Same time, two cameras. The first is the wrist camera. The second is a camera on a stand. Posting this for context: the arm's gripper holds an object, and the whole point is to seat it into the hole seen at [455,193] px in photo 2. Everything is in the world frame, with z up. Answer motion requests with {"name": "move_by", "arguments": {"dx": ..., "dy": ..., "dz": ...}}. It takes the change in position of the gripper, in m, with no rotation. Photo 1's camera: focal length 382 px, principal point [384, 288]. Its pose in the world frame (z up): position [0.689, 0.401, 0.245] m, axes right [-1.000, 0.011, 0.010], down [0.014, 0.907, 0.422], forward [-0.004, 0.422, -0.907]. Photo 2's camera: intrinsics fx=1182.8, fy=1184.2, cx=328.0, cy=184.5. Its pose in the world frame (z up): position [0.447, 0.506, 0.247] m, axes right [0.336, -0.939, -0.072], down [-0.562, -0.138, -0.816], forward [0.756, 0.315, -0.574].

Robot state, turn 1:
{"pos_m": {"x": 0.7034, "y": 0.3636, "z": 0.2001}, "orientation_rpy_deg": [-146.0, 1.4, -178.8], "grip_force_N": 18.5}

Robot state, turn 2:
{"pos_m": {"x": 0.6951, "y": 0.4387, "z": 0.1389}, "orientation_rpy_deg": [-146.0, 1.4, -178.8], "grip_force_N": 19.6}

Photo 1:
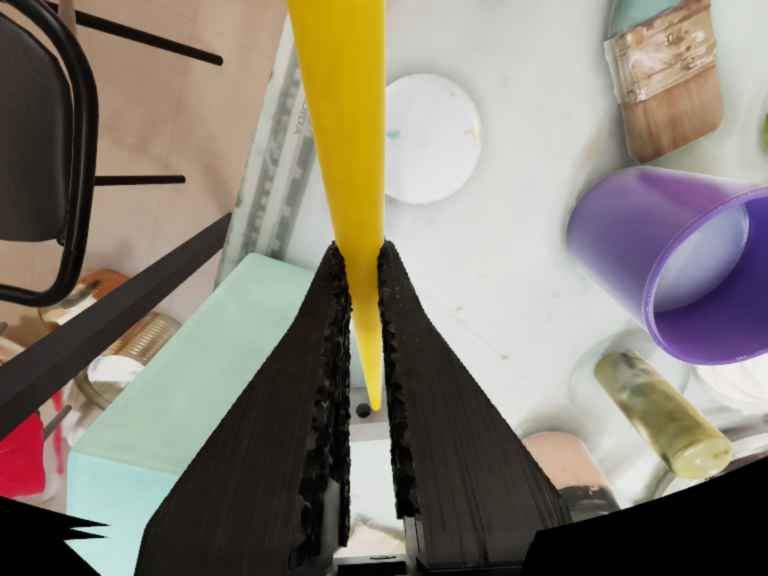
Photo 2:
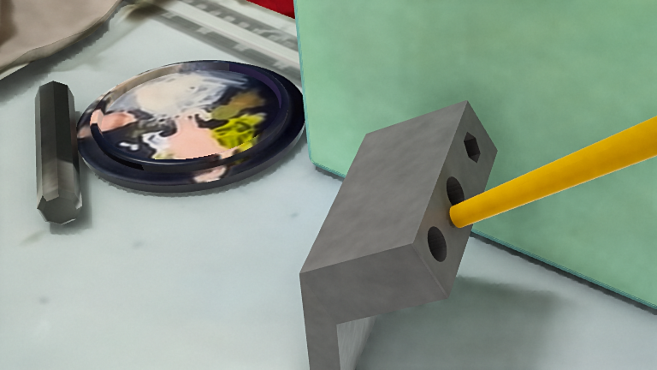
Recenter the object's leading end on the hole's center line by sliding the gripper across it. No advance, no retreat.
{"name": "move_by", "arguments": {"dx": 0.0081, "dy": 0.0012, "dz": 0.0023}}
